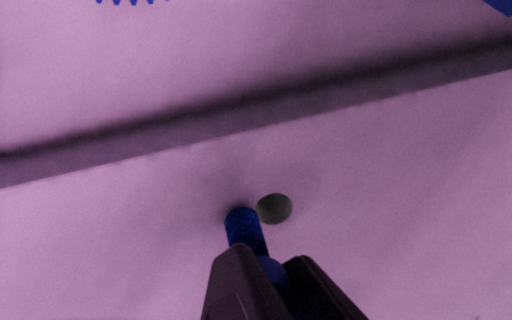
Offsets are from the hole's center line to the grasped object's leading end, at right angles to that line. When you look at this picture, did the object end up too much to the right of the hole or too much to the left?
left

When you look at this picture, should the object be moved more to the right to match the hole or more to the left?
right

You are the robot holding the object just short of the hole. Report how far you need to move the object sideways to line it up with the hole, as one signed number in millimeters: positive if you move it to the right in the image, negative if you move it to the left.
+8.1 mm
